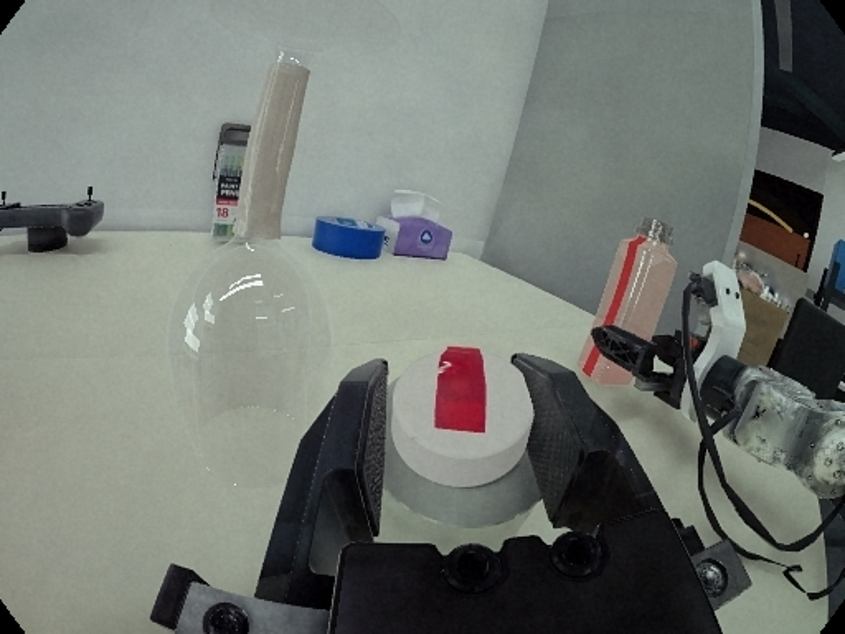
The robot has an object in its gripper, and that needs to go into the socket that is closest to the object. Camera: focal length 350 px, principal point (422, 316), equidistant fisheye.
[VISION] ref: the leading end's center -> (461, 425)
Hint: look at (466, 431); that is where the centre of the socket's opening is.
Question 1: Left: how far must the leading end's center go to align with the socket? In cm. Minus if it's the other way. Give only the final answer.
-0.21
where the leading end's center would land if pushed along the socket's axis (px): (456, 444)
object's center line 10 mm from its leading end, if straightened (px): (465, 405)
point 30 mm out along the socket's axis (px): (482, 369)
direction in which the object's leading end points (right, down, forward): [0.01, 0.80, 0.60]
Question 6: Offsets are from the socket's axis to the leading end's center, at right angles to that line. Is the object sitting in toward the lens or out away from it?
in
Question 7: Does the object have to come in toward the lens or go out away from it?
out
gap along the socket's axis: 1.08 cm
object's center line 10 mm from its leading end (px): (463, 404)
